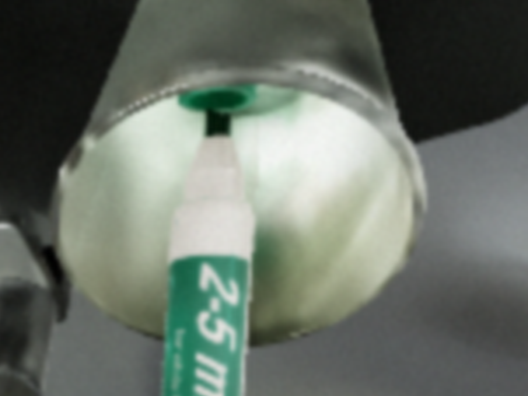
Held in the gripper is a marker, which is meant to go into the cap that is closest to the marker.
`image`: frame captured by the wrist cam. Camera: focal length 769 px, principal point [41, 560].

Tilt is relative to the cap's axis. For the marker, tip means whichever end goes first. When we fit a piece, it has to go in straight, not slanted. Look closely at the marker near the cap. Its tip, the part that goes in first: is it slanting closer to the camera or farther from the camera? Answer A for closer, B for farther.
B
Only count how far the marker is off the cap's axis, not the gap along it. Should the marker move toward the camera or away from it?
away
